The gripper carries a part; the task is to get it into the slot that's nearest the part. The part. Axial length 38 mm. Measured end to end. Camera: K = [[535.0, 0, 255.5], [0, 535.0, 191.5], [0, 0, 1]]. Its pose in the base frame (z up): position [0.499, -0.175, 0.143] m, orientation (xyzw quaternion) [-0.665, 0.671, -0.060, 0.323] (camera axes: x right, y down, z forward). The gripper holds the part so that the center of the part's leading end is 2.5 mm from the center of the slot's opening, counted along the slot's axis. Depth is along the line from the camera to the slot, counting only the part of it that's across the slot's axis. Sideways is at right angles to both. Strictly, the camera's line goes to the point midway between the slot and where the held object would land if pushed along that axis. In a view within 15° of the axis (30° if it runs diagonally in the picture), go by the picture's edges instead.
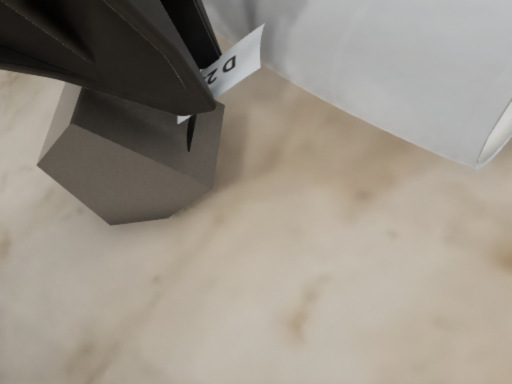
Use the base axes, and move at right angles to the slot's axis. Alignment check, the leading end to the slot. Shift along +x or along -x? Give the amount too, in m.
0.0045 m -x

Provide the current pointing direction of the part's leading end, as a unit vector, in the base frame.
[-0.02, 0.91, -0.42]

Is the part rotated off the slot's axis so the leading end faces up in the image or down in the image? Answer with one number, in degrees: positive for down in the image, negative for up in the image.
-5

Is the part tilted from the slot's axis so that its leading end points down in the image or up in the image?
Up

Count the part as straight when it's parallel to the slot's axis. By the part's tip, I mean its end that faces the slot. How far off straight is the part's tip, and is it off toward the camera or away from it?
4°, toward the camera

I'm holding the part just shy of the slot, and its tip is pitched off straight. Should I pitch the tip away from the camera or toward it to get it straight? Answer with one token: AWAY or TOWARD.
AWAY

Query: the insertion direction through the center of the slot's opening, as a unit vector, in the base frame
[0.00, 0.85, -0.52]

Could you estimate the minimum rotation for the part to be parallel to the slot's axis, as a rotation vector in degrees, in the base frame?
[-7, -1, -1]
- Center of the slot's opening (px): [191, 126]
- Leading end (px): [178, 102]
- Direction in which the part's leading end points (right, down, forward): [-0.70, 0.33, 0.64]
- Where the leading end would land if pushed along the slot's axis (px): [174, 106]
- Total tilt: 7°
